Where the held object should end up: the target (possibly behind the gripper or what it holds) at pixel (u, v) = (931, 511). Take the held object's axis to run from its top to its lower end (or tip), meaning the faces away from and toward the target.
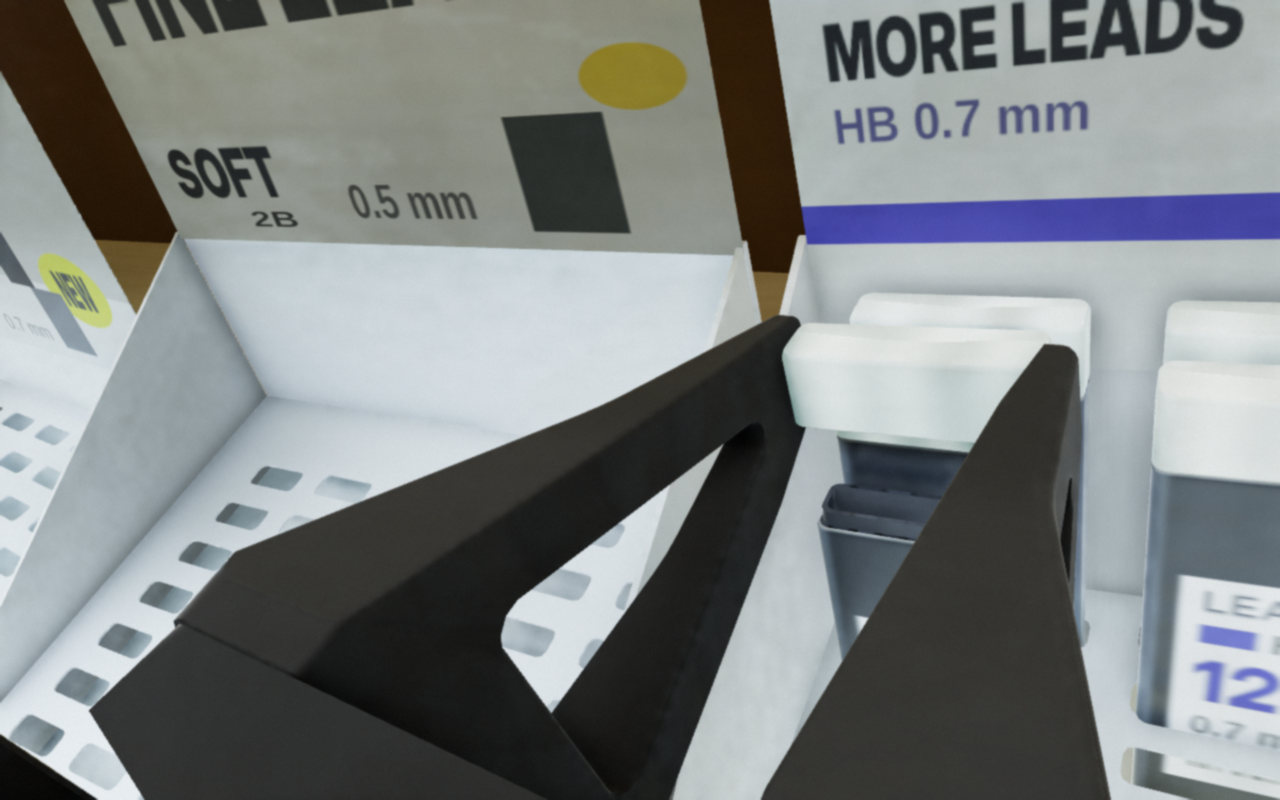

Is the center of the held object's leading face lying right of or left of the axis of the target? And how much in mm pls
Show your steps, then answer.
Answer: Lower end at x=919, y=418, target at x=931, y=511
Gap along the axis ≈ 15.9 mm
Pushed straight on, it lands at x=927, y=510
Its miss has a component of 4.2 px left
Scale that way ≈ 7.55 px/mm
Offset = 4.2 / 7.55 = 0.6 mm
Answer: left, 0.6 mm

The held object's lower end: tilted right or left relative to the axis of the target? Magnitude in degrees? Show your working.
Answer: Lower end at x=919, y=418
10 mm back along its center line: x=911, y=355
If it were straight, that would be at x=913, y=354
The difference has a component of 2.3 px left
At about 8.4 px/mm, that's 2.3 / 8.4 = 0.3 mm
Its top leans asin(0.3 / 10) = 2° that way, so its lower end points right
Answer: right, 2°

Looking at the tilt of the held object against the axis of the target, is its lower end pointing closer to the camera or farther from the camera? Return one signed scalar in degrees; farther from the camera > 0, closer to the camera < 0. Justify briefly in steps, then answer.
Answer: If it were straight, the held object would be seen about 53° from end-on
It's seen about 52° from end-on
Its top leans 53 - 52 = 1° closer to the camera, so its lower end points farther from the camera
Answer: 1

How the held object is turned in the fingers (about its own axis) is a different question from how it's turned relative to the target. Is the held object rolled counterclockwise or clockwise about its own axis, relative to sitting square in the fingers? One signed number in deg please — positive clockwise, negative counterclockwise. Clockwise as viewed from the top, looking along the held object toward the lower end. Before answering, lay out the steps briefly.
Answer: Across its lower end, its midline runs from x=801, y=409 to x=1052, y=429
Square in the fingers, that would run from x=806, y=401 to x=1048, y=438
So it's rolled about 6° counterclockwise
Answer: -6

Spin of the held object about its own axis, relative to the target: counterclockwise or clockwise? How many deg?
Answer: counterclockwise, 1°

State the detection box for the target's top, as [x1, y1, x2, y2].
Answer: [822, 483, 1051, 542]

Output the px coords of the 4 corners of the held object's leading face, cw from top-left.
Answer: x=811, y=391, x=1057, y=408, x=1046, y=450, x=792, y=428

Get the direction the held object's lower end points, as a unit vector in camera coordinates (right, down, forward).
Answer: [0.25, 0.79, 0.55]
